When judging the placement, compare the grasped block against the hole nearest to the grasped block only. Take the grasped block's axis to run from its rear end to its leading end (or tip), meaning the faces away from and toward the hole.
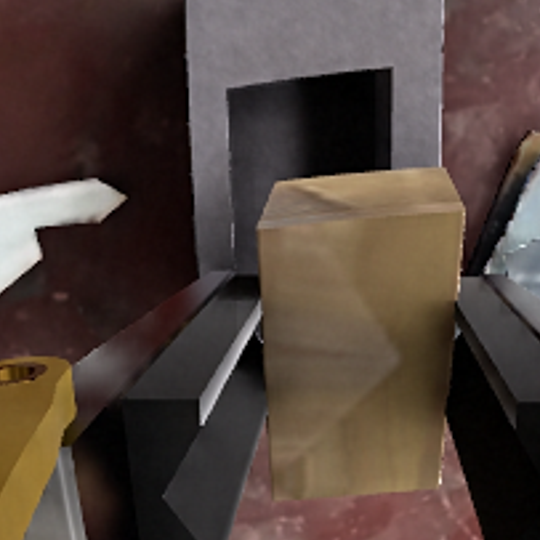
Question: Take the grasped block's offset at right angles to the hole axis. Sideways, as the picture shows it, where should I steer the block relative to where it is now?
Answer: Further left

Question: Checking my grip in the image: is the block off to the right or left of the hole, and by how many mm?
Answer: Right, 7.4 mm

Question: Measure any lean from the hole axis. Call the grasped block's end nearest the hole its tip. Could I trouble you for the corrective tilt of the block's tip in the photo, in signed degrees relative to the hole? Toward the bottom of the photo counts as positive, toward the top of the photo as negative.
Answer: +7°

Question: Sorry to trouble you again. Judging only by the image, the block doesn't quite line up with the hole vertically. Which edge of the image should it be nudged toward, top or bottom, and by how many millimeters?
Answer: Top, 17.0 mm

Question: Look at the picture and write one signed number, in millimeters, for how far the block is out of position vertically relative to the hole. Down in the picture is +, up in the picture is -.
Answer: +17.0 mm

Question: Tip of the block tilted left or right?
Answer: Right

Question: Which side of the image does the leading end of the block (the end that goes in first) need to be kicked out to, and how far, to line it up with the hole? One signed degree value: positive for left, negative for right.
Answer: 9°
